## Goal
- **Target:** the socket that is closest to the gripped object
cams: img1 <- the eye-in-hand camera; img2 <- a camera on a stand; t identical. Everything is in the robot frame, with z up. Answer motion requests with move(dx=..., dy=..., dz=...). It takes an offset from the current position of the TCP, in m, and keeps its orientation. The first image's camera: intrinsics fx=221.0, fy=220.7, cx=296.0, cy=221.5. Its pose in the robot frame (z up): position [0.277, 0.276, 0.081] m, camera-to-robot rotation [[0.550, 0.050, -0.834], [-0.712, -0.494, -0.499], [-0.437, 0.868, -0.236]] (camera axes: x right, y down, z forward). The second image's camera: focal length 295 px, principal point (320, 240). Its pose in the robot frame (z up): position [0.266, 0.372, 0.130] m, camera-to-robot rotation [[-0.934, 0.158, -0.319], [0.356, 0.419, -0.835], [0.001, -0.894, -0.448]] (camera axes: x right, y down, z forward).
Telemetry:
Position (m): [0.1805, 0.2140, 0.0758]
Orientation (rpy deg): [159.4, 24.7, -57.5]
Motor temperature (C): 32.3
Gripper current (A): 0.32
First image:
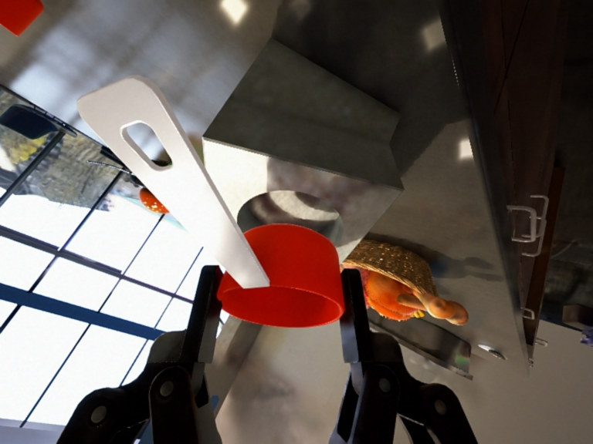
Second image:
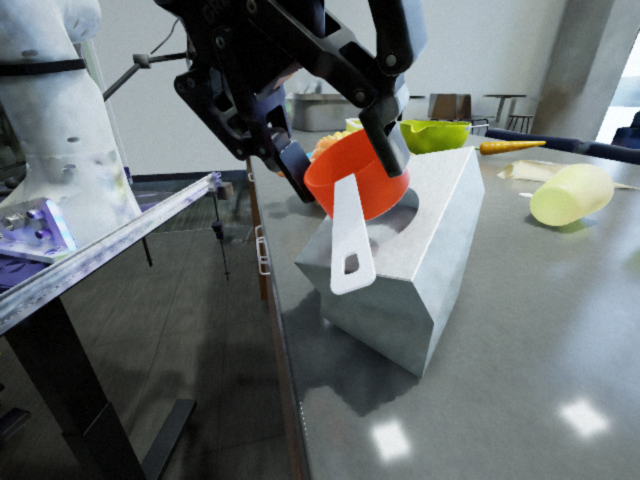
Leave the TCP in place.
move(dx=0.0000, dy=0.0000, dz=0.0000)

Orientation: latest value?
[159.4, 24.7, -57.5]

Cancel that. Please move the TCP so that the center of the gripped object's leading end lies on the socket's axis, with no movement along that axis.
move(dx=0.0040, dy=0.0034, dz=-0.0025)
